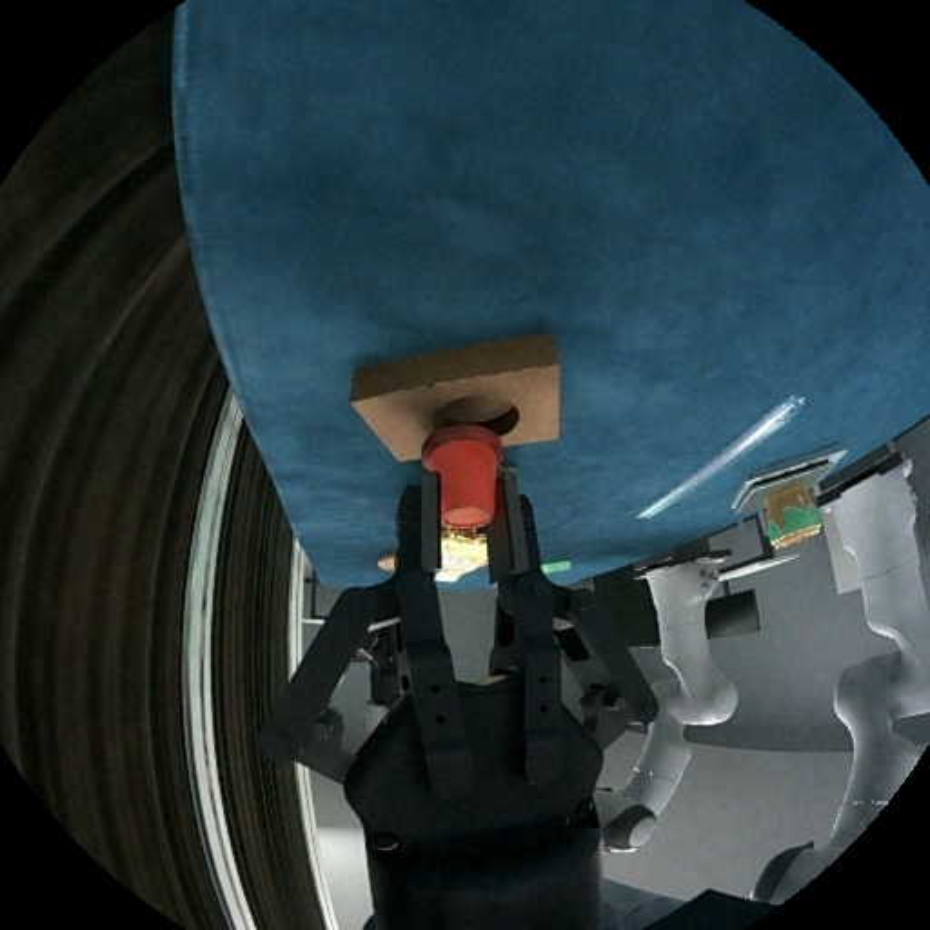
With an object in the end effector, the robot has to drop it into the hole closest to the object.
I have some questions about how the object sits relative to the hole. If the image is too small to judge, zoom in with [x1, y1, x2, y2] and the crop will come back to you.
[370, 330, 610, 570]
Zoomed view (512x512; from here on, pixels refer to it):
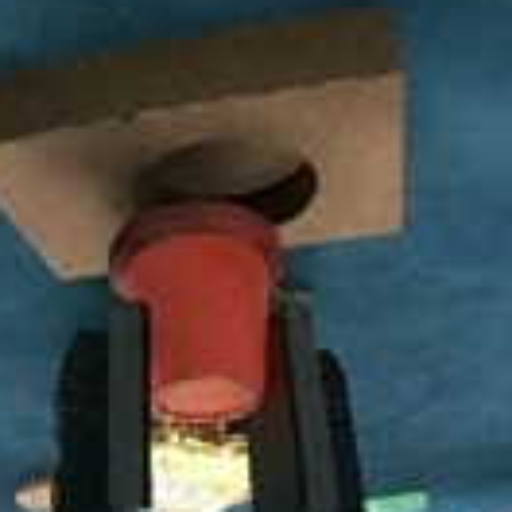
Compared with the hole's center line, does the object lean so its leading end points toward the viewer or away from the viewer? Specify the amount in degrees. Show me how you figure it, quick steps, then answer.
If it were straight, the object would be seen about 62° from end-on
It's seen about 56° from end-on
Its rear end leans 62 - 56 = 6° toward the viewer, so its leading end points away from the viewer
=> 6 degrees away
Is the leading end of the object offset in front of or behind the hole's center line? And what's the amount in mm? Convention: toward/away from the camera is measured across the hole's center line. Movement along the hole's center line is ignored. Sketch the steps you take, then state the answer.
Leading end at [195, 252], hole at [224, 193]
Gap along the axis ≈ 9.3 mm
Pushed straight in, it lands at [193, 211]
Its miss has a component of 15.2 px away from the viewer
Scale that way ≈ 2.7 px/mm
Offset = 15.2 / 2.7 = 5.6 mm
=> 5.6 mm behind
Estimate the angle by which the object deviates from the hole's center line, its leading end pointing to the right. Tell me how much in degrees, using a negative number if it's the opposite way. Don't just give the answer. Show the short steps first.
Leading end at [195, 252]
30 mm back along its center line: [204, 397]
If it were straight, that would be at [203, 404]
The difference has a component of 1.6 px to the right
At about 5.76 px/mm, that's 1.6 / 5.76 = 0.3 mm
Its rear end leans asin(0.3 / 30) = 1° that way, so its leading end points to the left
=> -1
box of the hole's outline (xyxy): [130, 138, 317, 239]
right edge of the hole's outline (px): [318, 188]
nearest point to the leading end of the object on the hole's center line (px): [228, 236]
